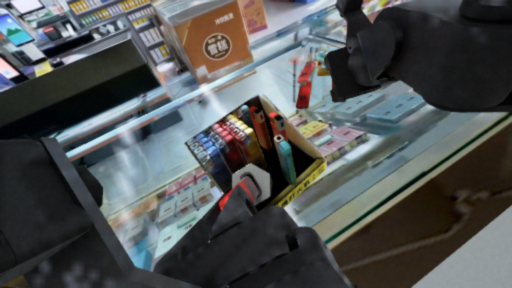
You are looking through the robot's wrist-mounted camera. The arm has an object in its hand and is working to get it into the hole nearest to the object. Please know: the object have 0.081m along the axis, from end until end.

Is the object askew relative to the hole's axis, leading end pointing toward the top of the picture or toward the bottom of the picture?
Up
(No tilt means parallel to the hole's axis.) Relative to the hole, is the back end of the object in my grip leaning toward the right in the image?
No
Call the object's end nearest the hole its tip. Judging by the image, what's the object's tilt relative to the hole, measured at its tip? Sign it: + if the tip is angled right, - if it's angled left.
4°
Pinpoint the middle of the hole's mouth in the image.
(251, 185)
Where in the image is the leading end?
(250, 185)
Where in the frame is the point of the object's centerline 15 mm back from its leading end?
(248, 189)
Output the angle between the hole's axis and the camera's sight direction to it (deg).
6°
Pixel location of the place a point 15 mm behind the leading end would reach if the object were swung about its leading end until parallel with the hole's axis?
(249, 186)
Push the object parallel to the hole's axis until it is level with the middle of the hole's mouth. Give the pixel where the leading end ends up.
(251, 185)
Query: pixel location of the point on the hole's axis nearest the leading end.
(250, 185)
